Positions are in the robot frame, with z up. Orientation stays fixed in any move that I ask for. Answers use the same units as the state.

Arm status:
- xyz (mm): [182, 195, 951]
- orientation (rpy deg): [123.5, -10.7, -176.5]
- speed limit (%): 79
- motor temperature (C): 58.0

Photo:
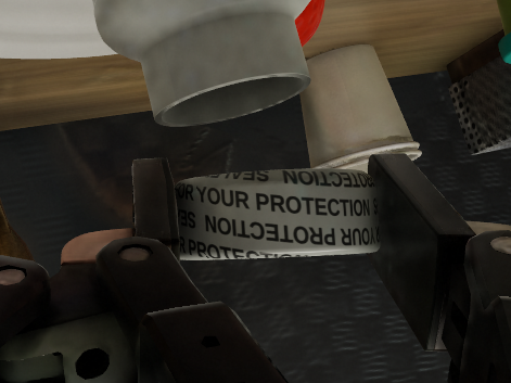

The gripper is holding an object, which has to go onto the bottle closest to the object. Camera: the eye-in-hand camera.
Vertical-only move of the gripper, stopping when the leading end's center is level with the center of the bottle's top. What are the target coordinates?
[182, 195, 935]
